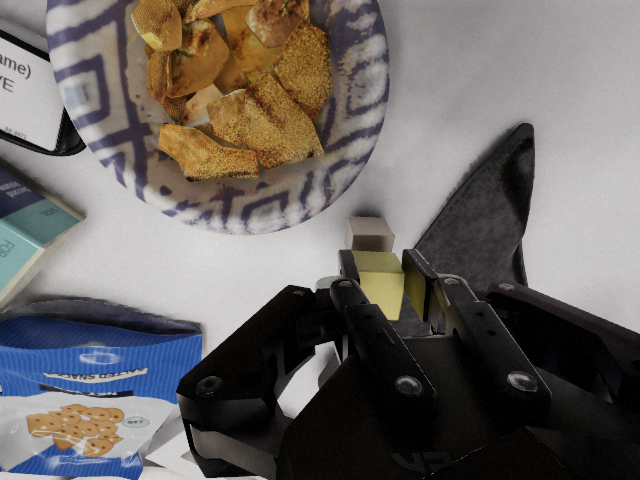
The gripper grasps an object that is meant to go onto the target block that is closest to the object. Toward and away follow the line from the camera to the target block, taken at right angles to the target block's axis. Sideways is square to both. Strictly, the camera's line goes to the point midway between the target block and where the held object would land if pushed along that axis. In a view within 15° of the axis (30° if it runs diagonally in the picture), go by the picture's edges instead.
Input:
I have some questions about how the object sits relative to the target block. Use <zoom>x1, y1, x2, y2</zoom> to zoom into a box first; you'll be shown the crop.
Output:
<zoom>310, 210, 420, 320</zoom>
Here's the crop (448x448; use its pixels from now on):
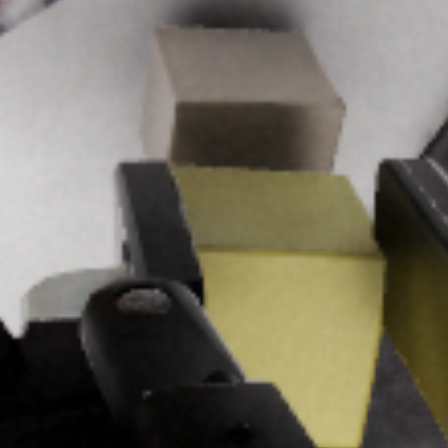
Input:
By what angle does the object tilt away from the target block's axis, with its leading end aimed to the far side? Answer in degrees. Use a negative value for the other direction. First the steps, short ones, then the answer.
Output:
Leading end at (237, 257)
20 mm back along its center line: (262, 321)
If it were straight, that would be at (268, 337)
The difference has a component of 16.1 px to the near side
At about 5.84 px/mm, that's 16.1 / 5.84 = 2.8 mm
Its rear end leans asin(2.8 / 20) = 8° that way, so its leading end points to the far side
So: 8
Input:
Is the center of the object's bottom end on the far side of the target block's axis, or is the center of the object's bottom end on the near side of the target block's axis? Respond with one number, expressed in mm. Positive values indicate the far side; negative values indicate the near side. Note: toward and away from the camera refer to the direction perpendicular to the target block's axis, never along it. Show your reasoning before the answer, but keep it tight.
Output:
Leading end at (237, 257), target block at (252, 164)
Gap along the axis ≈ 12.9 mm
Pushed straight on, it lands at (219, 212)
Its miss has a component of 31.9 px to the far side
Scale that way ≈ 5.35 px/mm
Offset = 31.9 / 5.35 = 6.0 mm
So: 6.0
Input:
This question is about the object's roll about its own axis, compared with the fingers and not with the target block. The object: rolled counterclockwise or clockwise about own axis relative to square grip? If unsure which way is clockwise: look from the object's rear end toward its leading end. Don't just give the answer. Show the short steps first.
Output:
Across its leading end, its midline runs from (139, 252) to (334, 262)
Square in the fingers, that would run from (138, 261) to (335, 253)
So it's rolled about 6° clockwise
So: clockwise
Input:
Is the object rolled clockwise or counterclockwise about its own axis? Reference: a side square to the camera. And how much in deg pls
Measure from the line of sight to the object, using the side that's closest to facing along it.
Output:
26° clockwise
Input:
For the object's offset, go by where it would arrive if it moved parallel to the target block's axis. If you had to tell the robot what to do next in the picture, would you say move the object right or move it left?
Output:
I'd say move it right.
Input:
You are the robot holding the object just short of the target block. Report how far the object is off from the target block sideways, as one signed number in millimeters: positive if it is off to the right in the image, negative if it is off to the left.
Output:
-7.7 mm
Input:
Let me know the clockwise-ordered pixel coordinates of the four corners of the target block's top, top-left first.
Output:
(176, 98), (349, 105), (323, 226), (158, 222)
